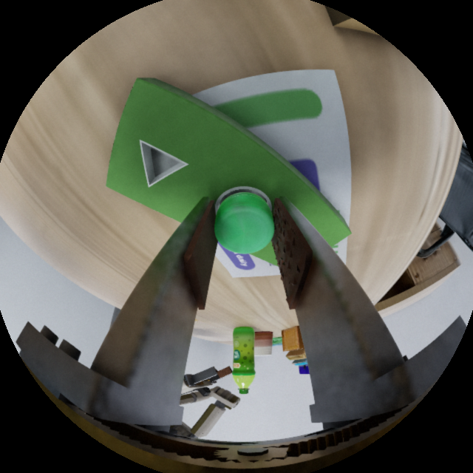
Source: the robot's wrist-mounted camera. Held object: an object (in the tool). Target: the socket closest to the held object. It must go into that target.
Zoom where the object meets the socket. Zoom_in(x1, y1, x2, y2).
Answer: zoom_in(180, 150, 300, 270)
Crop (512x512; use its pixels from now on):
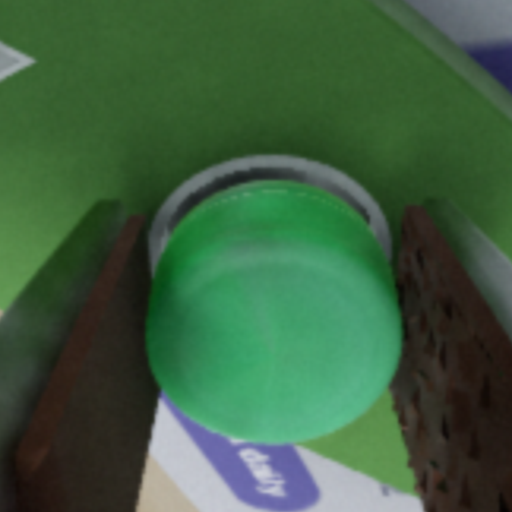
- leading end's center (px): [272, 284]
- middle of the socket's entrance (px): [269, 259]
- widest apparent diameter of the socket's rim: 218 px
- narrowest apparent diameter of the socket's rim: 167 px
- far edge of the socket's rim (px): [272, 334]
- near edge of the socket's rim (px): [266, 167]
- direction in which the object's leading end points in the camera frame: [0.02, -0.62, 0.79]
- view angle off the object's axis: 31°
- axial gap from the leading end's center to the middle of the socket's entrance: 9.8 mm
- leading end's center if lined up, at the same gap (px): [271, 306]
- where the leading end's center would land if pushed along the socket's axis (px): [271, 237]
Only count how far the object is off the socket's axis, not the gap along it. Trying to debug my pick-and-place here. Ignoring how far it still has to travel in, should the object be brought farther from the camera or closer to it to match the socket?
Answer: Farther
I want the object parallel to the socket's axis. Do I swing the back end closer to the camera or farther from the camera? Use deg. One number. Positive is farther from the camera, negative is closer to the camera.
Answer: 11
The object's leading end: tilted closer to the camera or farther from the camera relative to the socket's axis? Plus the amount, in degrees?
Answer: 11° farther
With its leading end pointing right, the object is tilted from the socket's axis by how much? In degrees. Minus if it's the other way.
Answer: 0
